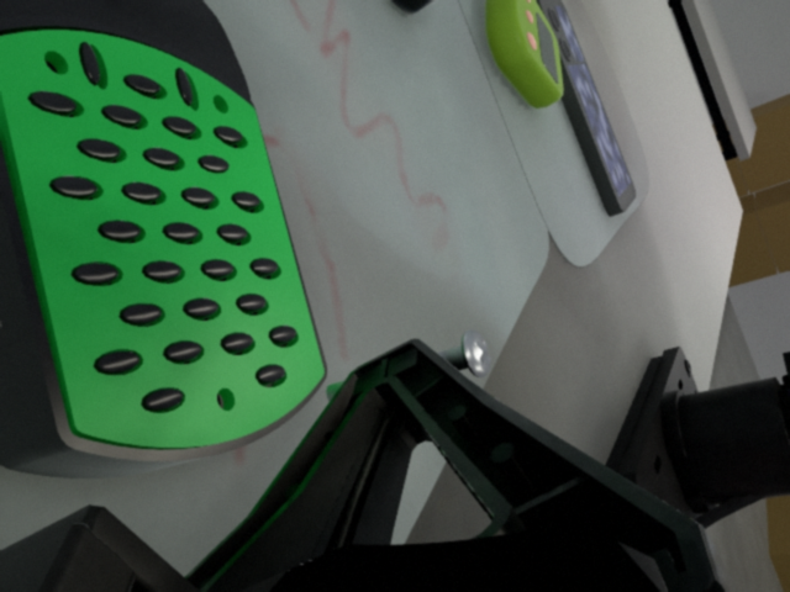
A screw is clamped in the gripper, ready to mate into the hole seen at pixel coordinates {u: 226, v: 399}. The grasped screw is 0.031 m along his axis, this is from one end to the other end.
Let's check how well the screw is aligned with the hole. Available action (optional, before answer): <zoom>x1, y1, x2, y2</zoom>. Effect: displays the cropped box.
<zoom>120, 250, 430, 560</zoom>
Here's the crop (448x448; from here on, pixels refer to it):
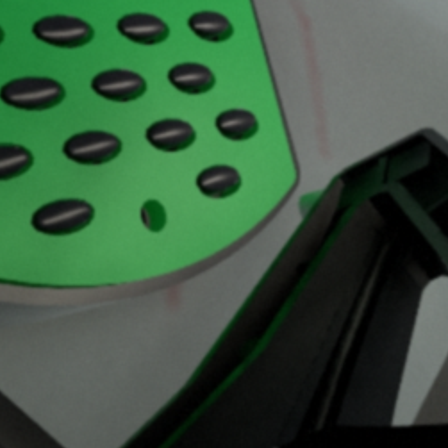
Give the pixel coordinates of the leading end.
(308, 209)
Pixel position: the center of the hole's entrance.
(153, 215)
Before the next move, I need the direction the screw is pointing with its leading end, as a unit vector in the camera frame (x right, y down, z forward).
[-0.82, 0.29, 0.49]
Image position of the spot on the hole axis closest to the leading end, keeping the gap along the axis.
(260, 182)
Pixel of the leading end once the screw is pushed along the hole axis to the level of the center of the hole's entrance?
(203, 238)
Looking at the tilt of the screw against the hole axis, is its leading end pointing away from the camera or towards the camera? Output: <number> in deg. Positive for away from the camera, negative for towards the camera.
-2
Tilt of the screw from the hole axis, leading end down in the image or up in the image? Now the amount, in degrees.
0°
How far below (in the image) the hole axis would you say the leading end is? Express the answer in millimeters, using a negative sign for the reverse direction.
+4.7
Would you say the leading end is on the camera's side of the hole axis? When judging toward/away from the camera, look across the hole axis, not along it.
No
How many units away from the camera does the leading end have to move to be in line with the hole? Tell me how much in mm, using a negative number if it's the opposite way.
-7.6
